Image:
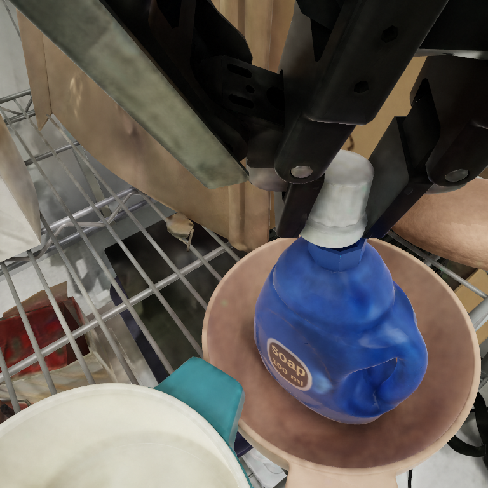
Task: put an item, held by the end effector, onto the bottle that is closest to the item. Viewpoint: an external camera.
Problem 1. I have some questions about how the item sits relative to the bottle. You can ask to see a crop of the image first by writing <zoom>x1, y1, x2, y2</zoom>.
<zoom>250, 150, 380, 280</zoom>
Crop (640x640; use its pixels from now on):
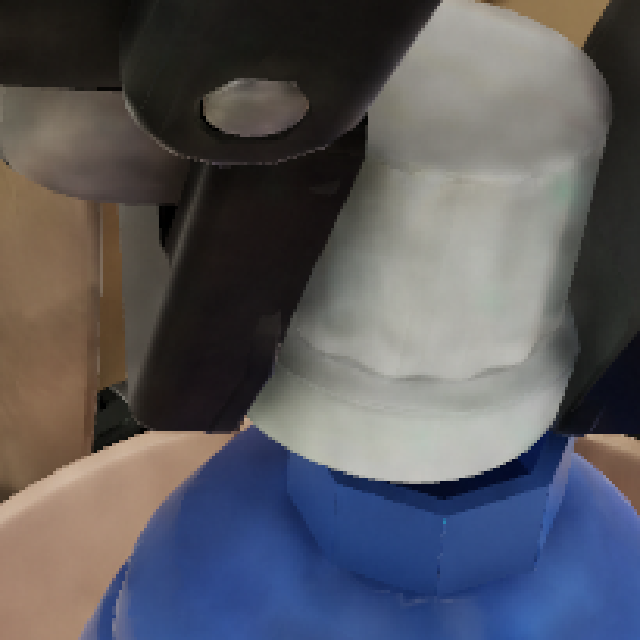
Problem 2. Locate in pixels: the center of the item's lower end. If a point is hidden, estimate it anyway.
(387, 359)
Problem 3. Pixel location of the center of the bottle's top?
(434, 409)
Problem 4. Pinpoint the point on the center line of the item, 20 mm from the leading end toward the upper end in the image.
(440, 121)
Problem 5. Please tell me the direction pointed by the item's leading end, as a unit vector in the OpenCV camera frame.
[-0.02, 0.71, 0.71]
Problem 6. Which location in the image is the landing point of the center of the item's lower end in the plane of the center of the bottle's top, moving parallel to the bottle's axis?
(384, 385)
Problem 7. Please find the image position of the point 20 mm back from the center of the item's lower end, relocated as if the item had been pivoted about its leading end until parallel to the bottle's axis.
(411, 127)
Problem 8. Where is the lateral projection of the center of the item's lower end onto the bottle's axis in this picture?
(438, 384)
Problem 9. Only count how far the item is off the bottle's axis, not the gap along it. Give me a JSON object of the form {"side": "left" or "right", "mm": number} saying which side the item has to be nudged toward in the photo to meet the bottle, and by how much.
{"side": "right", "mm": 4}
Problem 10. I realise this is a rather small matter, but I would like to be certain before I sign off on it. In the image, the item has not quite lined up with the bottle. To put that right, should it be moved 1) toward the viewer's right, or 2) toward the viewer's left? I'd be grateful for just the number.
1
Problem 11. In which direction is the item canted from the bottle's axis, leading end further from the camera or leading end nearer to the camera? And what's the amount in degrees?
nearer, 2.8°
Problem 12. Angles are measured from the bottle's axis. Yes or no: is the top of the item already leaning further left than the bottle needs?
no
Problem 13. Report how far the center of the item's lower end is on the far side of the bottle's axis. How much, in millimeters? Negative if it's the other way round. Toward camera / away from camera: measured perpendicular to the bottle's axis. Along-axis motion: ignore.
2
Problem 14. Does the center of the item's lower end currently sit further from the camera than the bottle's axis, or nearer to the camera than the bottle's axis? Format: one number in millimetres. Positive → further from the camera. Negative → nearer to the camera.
2
